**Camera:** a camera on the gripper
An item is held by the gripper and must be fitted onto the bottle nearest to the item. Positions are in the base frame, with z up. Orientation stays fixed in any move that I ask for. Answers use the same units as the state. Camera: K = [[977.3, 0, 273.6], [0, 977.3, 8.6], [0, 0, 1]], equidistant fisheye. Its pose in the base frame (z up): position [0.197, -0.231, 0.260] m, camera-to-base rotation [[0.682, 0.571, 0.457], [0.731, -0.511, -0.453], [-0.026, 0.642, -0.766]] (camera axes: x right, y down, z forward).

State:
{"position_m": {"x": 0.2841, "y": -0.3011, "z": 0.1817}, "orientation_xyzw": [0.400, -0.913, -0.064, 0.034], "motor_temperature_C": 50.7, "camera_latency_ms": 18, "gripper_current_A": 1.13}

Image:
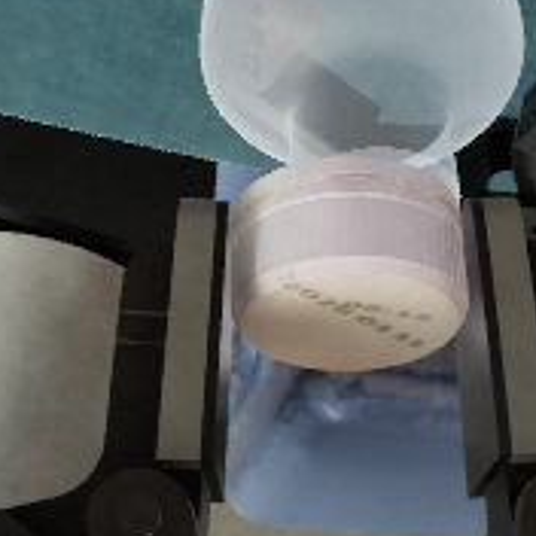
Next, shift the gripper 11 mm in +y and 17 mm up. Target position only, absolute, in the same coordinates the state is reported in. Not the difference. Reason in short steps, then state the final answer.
Now at {"x": 0.2841, "y": -0.3011, "z": 0.1817}
Move by {"x": 0.0000, "y": 0.0110, "z": 0.0170}
x: 0.2841 + 0.0000 = 0.2841
y: -0.3011 + 0.0110 = -0.2901
z: 0.1817 + 0.0170 = 0.1987
So: {"x": 0.2841, "y": -0.2901, "z": 0.1987}

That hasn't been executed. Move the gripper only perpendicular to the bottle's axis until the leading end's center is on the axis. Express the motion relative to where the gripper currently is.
{"x": 0.0029, "y": 0.0033, "z": 0.0000}
